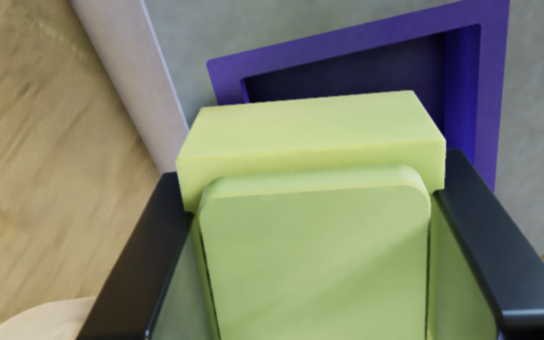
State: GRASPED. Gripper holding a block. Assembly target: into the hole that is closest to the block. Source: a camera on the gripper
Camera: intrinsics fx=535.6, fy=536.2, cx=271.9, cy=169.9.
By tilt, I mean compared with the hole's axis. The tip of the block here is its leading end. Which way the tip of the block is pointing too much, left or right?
It points too much to the right.

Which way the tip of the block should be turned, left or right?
It should be turned to the left.

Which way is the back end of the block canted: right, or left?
It's canted left.

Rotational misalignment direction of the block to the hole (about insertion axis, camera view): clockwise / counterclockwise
clockwise

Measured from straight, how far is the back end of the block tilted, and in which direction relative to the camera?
14.1°, toward the camera

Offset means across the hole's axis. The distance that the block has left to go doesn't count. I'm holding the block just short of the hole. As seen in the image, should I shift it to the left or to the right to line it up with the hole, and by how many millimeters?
To the right, 11 mm

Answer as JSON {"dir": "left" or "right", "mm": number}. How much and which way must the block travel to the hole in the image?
{"dir": "right", "mm": 11}
